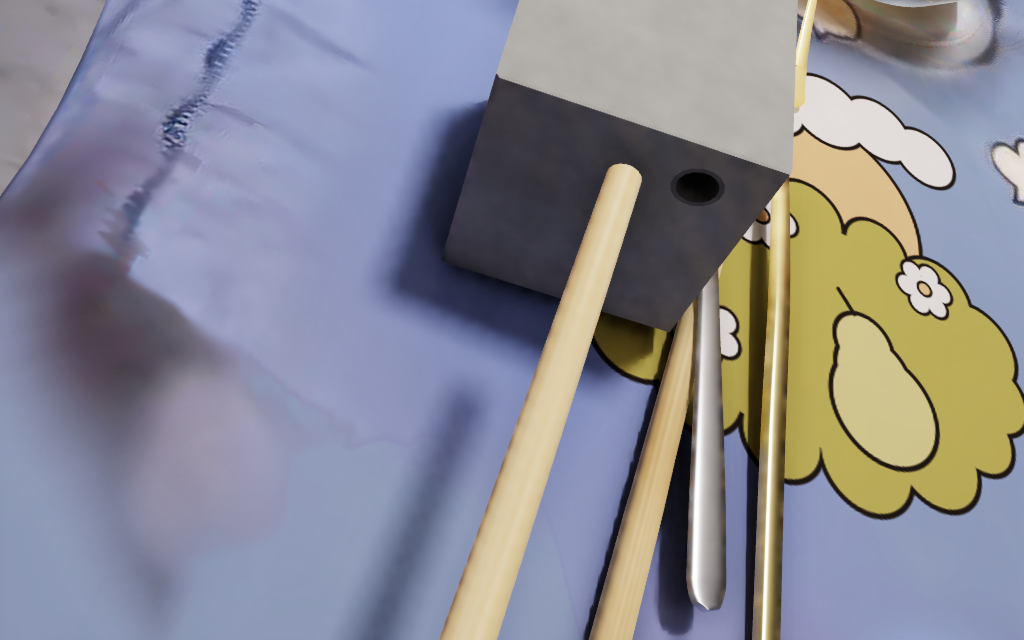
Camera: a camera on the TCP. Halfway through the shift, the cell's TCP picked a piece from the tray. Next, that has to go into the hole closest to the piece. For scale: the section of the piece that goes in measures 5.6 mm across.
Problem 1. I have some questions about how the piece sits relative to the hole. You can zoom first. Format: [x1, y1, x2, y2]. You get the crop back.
[380, 0, 800, 420]
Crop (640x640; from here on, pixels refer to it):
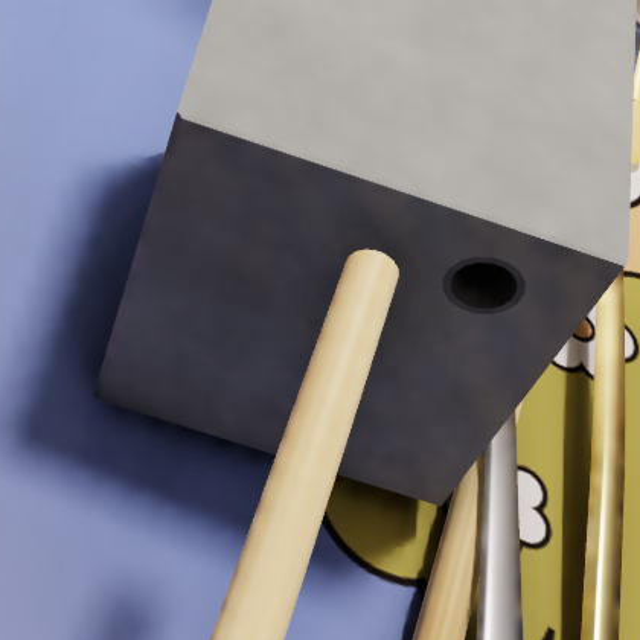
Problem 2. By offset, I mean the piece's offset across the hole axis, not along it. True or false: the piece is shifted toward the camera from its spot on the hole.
True
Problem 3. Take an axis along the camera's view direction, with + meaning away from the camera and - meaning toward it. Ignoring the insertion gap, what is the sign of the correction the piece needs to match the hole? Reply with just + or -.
+
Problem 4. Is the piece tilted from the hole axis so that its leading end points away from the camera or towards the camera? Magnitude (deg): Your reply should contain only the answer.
0°
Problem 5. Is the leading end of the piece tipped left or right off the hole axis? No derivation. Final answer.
right
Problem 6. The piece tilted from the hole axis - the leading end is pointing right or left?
right
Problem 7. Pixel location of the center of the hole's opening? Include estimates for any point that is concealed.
(483, 286)
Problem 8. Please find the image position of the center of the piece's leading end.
(374, 264)
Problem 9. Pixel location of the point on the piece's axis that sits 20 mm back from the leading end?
(322, 417)
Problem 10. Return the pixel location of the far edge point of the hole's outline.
(479, 308)
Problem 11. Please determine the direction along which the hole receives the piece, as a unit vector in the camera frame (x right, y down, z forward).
[0.20, -0.81, 0.55]
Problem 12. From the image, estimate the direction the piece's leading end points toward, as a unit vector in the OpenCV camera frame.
[0.31, -0.79, 0.53]
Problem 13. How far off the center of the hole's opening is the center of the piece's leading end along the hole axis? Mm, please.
11 mm
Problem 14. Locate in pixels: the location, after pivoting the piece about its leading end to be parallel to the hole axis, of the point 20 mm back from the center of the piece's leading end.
(345, 422)
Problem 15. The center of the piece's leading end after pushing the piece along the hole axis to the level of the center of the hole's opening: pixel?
(387, 187)
